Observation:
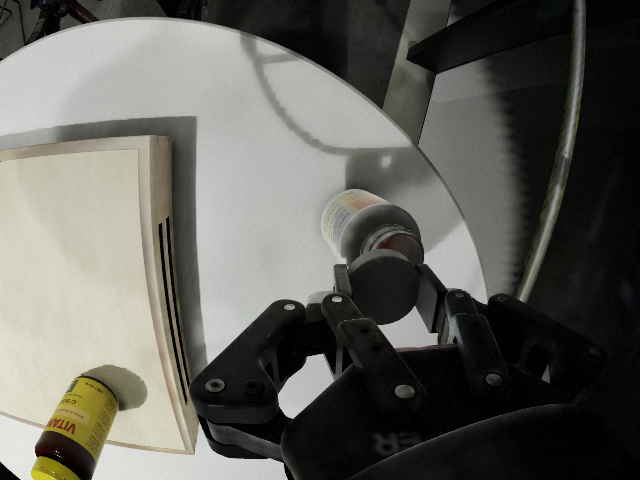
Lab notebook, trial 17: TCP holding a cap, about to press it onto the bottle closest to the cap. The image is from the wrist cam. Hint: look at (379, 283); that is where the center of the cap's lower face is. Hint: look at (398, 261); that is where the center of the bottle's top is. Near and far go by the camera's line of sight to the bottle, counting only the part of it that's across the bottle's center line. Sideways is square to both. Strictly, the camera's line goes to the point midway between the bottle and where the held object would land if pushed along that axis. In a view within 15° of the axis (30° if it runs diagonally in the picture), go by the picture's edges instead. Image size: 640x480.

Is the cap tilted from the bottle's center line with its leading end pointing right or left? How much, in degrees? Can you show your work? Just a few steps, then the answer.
Leading end at (379, 283)
10 mm back along its center line: (383, 291)
If it were straight, that would be at (386, 291)
The difference has a component of 2.2 px left
At about 1.94 px/mm, that's 2.2 / 1.94 = 1.1 mm
Its back end leans asin(1.1 / 10) = 6° that way, so its leading end points right
So: 6° right

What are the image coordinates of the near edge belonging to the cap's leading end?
(355, 258)

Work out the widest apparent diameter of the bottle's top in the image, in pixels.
59

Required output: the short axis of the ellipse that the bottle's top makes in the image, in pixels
50

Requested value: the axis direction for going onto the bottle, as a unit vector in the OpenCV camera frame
[-0.18, -0.29, 0.94]

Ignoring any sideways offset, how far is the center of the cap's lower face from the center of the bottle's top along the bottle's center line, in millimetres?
11.7 mm

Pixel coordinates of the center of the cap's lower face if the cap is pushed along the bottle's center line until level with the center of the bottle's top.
(373, 275)
